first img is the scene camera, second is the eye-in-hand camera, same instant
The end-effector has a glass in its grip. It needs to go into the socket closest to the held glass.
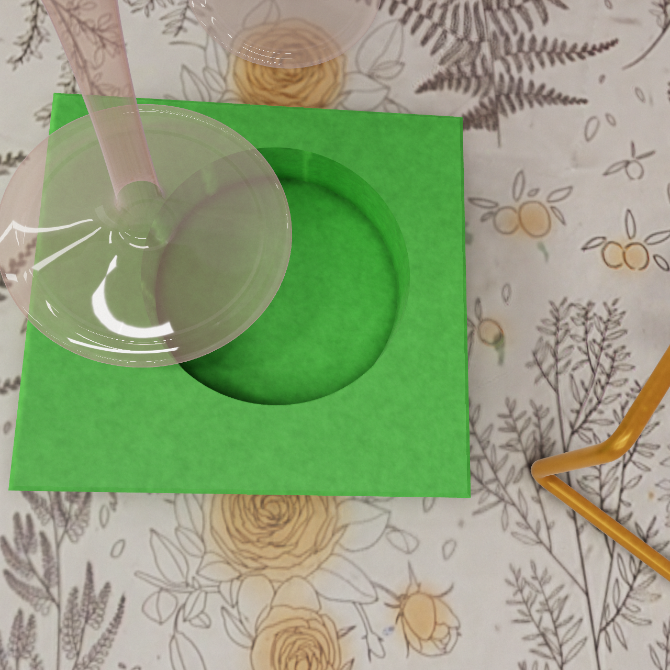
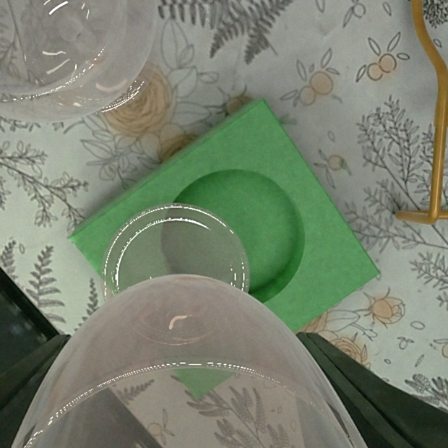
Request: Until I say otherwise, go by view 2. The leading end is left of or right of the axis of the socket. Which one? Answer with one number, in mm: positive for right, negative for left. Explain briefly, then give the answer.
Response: Leading end at (175, 277), socket at (233, 241)
Gap along the axis ≈ 12.3 mm
Pushed straight in, it lands at (175, 269)
Its miss has a component of 58.3 px left
Scale that way ≈ 2.03 px/mm
Offset = 58.3 / 2.03 = 28.7 mm
=> -28.7

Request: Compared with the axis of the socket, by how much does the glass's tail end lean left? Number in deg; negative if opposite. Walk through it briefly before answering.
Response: Leading end at (175, 277)
50 mm back along its center line: (176, 298)
If it were straight, that would be at (178, 313)
The difference has a component of 1.7 px left
At about 2.57 px/mm, that's 1.7 / 2.57 = 0.7 mm
Its tail end leans asin(0.7 / 50) = 1° that way, so its leading end points right
=> 1

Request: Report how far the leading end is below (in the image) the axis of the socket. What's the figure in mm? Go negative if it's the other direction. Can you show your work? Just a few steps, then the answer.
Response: Leading end at (175, 277), socket at (233, 241)
Gap along the axis ≈ 12.3 mm
Pushed straight in, it lands at (175, 269)
Its miss has a component of 27.6 px down in the image
Scale that way ≈ 1.98 px/mm
Offset = 27.6 / 1.98 = 13.9 mm
=> 13.9

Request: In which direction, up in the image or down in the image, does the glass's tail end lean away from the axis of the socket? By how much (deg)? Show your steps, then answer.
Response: Leading end at (175, 277)
50 mm back along its center line: (176, 298)
If it were straight, that would be at (178, 313)
The difference has a component of 14.3 px up in the image
At about 2.45 px/mm, that's 14.3 / 2.45 = 5.8 mm
Its tail end leans asin(5.8 / 50) = 7° that way, so its leading end points down in the image
=> up, 7°
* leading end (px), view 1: (149, 231)
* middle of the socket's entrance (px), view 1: (277, 271)
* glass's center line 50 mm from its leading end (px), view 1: (111, 103)
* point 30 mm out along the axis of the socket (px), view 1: (276, 231)
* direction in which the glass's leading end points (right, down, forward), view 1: [-0.14, 0.29, 0.95]
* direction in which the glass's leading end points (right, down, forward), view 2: [-0.05, -0.07, 1.00]
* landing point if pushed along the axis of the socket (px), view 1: (158, 247)
